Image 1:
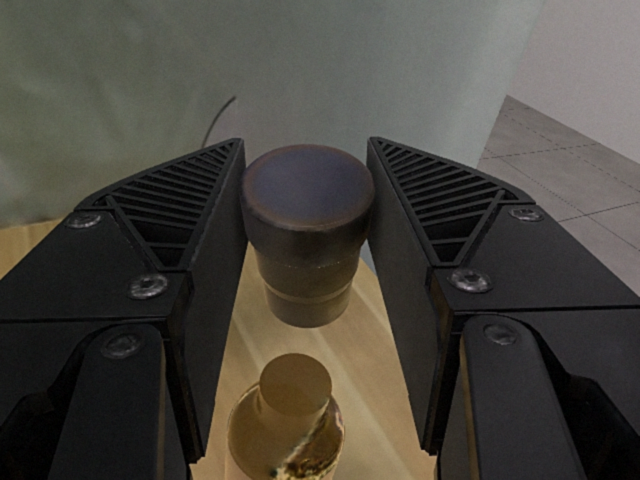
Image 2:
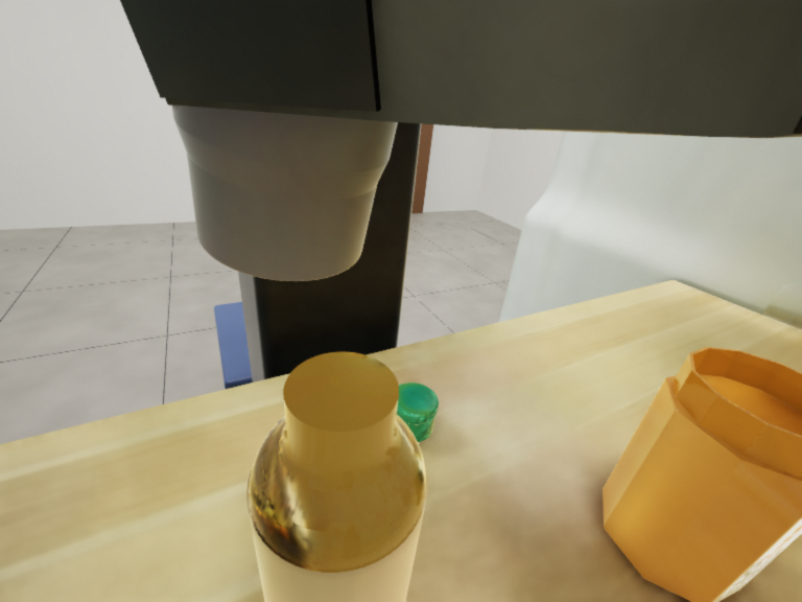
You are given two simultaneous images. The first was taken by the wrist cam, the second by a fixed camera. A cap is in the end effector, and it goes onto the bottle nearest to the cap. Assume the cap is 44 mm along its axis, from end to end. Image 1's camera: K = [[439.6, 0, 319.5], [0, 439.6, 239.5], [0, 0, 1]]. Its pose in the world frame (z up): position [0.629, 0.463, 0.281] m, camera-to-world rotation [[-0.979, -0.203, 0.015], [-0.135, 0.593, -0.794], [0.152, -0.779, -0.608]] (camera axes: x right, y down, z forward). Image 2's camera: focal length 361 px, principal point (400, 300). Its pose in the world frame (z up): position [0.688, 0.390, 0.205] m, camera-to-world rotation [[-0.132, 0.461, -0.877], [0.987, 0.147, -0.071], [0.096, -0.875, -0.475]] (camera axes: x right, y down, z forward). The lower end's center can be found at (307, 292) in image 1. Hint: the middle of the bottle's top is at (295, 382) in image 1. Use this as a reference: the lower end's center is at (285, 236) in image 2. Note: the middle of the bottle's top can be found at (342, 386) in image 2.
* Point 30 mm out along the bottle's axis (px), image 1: (307, 324)
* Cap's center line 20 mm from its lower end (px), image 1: (306, 250)
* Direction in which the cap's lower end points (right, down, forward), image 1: [-0.01, 0.68, 0.73]
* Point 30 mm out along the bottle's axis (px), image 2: (345, 258)
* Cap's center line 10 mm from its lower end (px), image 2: (289, 179)
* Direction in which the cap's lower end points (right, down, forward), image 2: [-0.25, 0.78, 0.58]
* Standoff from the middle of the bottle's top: 33 mm
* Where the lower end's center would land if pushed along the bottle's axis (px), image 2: (294, 385)
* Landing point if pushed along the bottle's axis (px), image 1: (295, 357)
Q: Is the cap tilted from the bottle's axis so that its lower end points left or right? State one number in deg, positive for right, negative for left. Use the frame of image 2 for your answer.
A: -7
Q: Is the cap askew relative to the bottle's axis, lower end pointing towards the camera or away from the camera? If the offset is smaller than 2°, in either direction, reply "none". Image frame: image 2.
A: Away
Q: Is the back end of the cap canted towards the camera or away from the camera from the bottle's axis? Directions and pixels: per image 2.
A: Towards
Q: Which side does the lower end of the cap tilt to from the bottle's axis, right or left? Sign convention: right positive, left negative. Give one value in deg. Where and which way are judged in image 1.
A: +7
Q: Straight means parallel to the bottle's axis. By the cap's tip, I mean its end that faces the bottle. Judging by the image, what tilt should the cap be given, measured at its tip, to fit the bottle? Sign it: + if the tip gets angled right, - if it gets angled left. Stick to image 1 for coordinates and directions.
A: -7°
